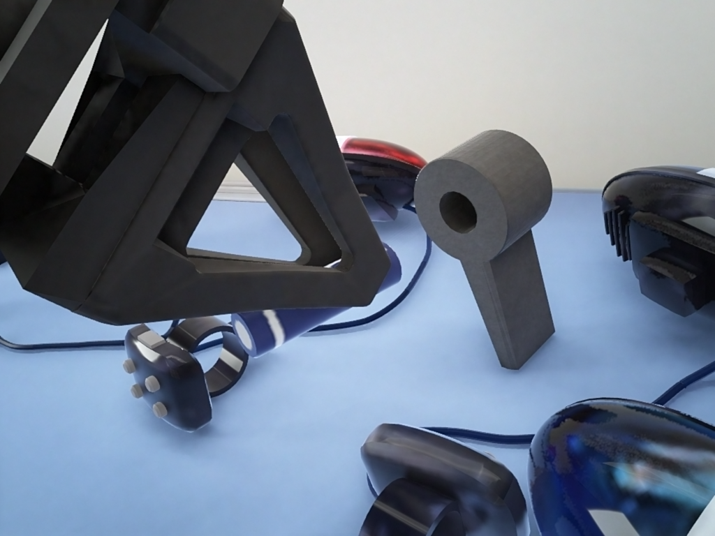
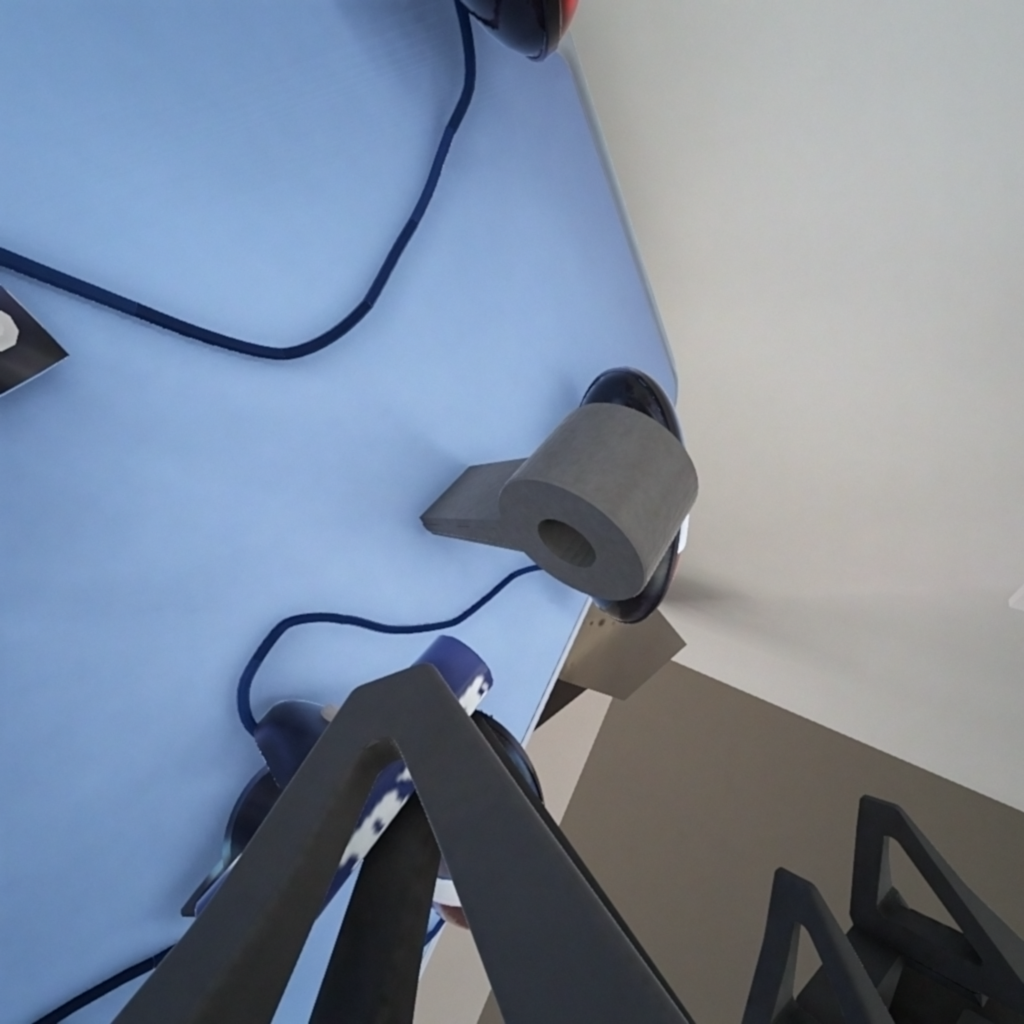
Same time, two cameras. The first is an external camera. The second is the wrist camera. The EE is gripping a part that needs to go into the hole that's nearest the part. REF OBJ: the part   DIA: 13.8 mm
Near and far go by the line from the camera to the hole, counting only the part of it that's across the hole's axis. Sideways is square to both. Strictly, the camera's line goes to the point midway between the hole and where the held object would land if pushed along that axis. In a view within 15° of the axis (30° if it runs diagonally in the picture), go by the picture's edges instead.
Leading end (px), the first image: (390, 261)

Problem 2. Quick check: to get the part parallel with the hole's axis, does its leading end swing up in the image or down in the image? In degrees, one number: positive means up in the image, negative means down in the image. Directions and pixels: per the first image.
+7

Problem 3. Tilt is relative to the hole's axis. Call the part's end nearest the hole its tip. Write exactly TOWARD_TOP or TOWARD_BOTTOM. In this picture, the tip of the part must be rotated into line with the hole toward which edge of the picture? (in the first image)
TOWARD_TOP
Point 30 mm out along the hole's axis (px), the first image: (397, 254)
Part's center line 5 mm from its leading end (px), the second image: (452, 675)

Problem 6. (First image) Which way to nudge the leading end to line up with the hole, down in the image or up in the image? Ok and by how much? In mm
0 mm

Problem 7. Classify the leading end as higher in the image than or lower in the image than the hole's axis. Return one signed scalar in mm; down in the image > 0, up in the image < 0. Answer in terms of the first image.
0
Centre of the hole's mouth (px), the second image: (566, 543)
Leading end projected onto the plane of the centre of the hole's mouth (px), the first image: (454, 216)
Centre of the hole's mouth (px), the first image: (457, 212)

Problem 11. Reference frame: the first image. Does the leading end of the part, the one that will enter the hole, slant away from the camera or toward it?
toward
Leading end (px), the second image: (468, 655)
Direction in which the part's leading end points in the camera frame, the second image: [0.57, -0.59, 0.57]
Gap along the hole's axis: 32 mm
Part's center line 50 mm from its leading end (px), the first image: (243, 334)
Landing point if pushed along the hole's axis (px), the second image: (558, 537)
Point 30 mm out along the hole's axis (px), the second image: (484, 653)

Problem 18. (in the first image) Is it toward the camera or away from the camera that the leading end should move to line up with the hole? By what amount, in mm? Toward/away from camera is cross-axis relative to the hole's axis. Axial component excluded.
Toward, 2 mm

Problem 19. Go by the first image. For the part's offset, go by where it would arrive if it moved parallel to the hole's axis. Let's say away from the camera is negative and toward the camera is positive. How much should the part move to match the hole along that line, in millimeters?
+2 mm

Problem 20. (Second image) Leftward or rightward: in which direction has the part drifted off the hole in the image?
Leftward

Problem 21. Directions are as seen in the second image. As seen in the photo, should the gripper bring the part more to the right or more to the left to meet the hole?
It should bring it more to the right.
